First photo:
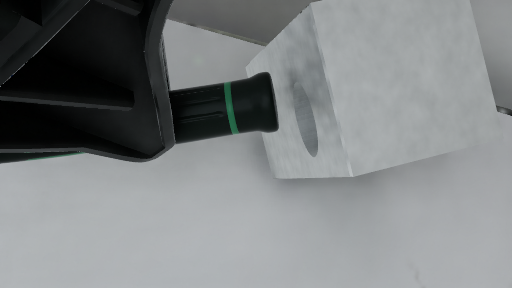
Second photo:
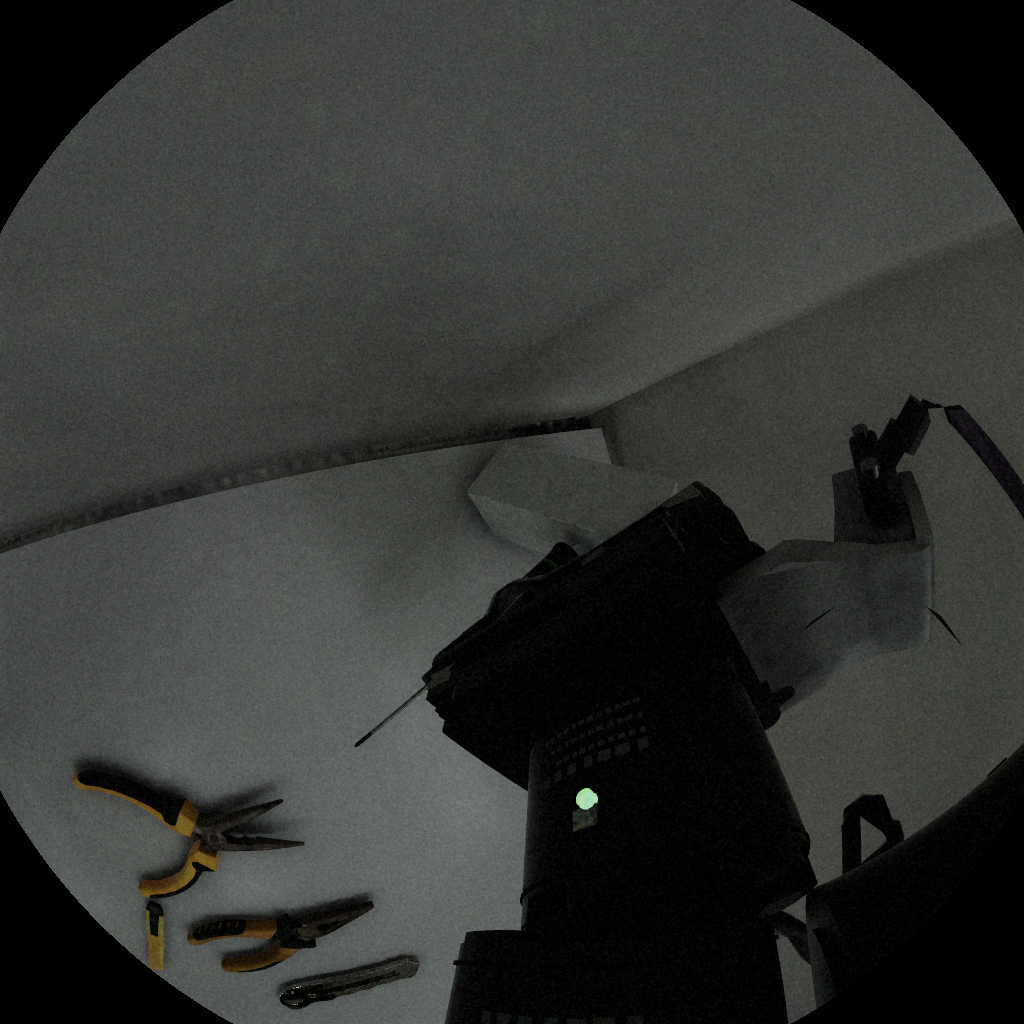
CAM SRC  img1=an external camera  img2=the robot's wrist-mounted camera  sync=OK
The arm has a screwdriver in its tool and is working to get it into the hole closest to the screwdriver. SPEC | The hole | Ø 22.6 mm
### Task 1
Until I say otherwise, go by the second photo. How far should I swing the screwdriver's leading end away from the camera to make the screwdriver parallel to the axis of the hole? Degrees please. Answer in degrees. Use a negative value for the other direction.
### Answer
1

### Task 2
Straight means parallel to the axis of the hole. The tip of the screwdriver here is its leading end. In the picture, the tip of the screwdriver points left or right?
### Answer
right

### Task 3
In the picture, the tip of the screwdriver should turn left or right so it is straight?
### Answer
left

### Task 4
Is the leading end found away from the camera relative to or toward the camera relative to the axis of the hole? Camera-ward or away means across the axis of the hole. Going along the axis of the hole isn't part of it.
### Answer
toward

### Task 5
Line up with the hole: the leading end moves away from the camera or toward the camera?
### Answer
away

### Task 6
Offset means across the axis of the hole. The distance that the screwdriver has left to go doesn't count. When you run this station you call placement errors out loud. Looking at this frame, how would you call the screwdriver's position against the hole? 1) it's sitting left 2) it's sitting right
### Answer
1
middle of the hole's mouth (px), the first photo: [305, 119]
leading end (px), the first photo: [275, 101]
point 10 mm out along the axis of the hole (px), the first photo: [272, 127]
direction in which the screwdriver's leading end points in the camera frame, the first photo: [0.99, -0.15, -0.07]
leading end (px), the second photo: [570, 553]
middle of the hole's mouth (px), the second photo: [591, 557]
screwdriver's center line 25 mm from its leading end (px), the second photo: [537, 585]
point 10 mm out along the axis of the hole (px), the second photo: [582, 572]
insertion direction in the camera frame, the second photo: [0.53, -0.75, 0.39]
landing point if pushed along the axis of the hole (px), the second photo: [575, 545]
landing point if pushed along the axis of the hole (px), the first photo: [293, 96]

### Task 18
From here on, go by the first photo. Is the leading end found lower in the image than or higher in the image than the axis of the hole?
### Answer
higher

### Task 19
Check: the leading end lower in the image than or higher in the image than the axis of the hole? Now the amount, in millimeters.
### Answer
7.5 mm higher
